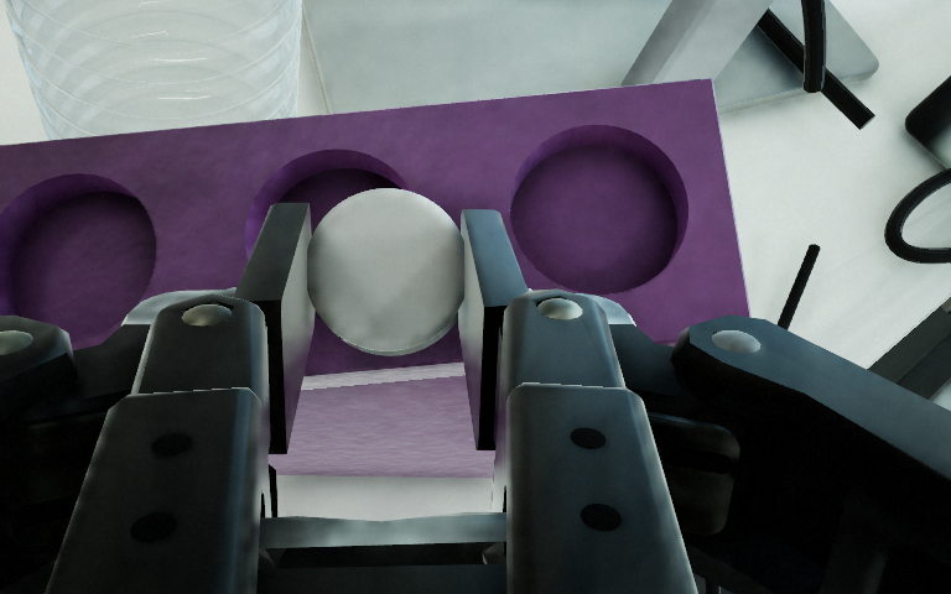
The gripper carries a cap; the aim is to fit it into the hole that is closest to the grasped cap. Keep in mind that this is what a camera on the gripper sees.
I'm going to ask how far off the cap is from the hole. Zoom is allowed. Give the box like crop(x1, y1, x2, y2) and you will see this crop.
crop(200, 30, 750, 580)
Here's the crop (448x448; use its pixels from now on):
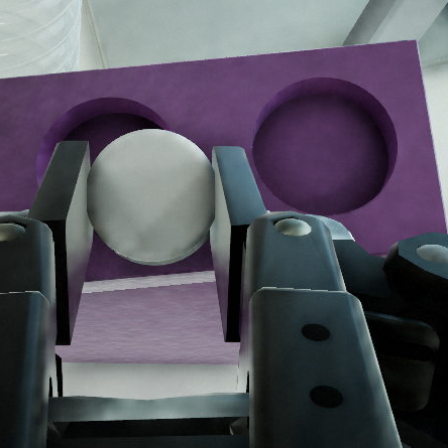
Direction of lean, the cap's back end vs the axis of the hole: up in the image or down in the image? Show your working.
Leading end at [155, 200]
10 mm back along its center line: [153, 197]
If it were straight, that would be at [148, 188]
The difference has a component of 8.0 px down in the image
At about 4.91 px/mm, that's 8.0 / 4.91 = 1.6 mm
Its back end leans asin(1.6 / 10) = 9° that way, so its leading end points up in the image
Final answer: down
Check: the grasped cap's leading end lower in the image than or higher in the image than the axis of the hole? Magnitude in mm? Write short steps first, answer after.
Leading end at [155, 200], hole at [107, 164]
Gap along the axis ≈ 8.5 mm
Pushed straight in, it lands at [160, 210]
Its miss has a component of 45.7 px down in the image
Scale that way ≈ 4.27 px/mm
Offset = 45.7 / 4.27 = 10.7 mm
Final answer: lower, 10.7 mm
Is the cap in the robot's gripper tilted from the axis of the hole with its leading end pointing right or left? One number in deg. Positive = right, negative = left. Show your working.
Leading end at [155, 200]
10 mm back along its center line: [153, 197]
If it were straight, that would be at [148, 188]
The difference has a component of 4.7 px right
At about 5.06 px/mm, that's 4.7 / 5.06 = 0.9 mm
Its back end leans asin(0.9 / 10) = 5° that way, so its leading end points left
Final answer: -5
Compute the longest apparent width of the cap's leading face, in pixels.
130 px
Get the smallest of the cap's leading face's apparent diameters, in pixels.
127 px
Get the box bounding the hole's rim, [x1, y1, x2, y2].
[36, 97, 180, 235]
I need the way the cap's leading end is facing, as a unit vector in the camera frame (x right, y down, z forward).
[-0.06, 0.05, 1.00]
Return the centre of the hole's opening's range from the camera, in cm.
15.7 cm
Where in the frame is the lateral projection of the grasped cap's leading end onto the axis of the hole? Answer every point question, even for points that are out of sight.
[100, 153]
